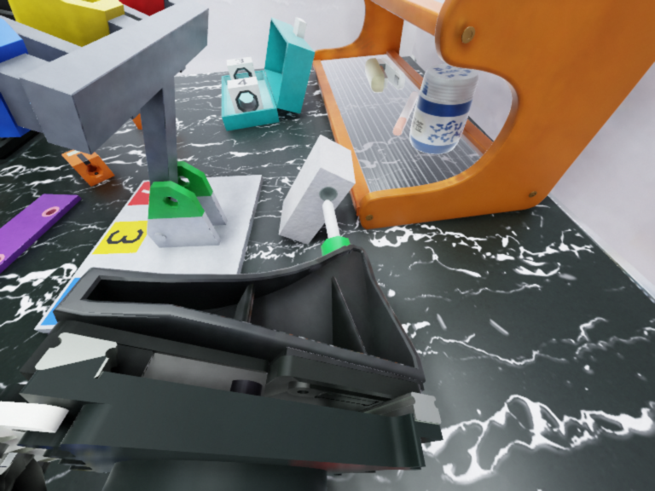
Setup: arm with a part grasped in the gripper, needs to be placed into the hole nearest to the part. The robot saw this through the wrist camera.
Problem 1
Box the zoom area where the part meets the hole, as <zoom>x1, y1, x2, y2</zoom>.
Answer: <zoom>280, 150, 380, 250</zoom>
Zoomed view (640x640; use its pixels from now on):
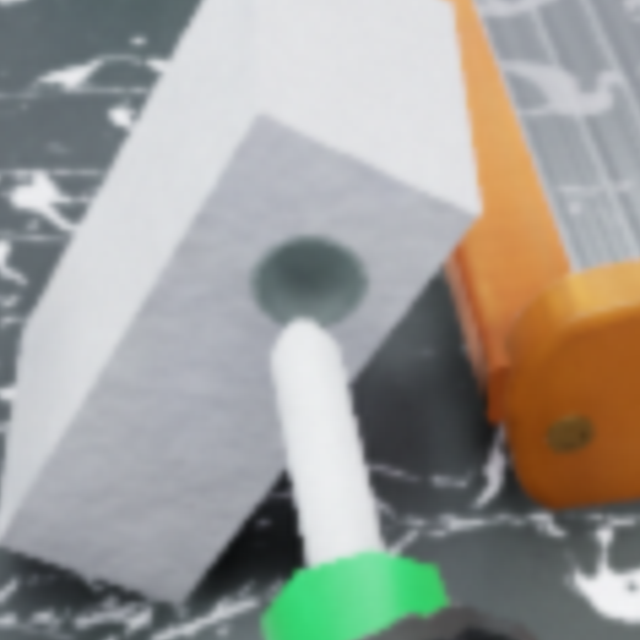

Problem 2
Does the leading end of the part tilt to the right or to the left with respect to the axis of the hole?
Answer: Left

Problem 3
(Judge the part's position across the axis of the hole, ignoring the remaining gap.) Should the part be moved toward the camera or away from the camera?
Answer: away from the camera

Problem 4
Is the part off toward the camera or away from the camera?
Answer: toward the camera

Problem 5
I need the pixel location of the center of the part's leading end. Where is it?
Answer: (300, 334)

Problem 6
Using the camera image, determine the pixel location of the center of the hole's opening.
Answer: (309, 283)

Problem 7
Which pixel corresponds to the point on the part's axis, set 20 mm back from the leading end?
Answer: (324, 454)

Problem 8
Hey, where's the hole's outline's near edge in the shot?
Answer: (308, 241)

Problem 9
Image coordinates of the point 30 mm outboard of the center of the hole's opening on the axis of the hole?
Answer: (314, 456)

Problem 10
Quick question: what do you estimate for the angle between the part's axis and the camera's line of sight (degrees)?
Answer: 41

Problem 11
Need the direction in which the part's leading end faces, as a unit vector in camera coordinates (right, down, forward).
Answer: [-0.13, -0.76, 0.63]

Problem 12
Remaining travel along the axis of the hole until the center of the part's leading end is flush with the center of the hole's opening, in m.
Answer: 0.0141 m

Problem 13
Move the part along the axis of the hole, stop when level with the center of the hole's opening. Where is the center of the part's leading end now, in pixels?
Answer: (298, 257)
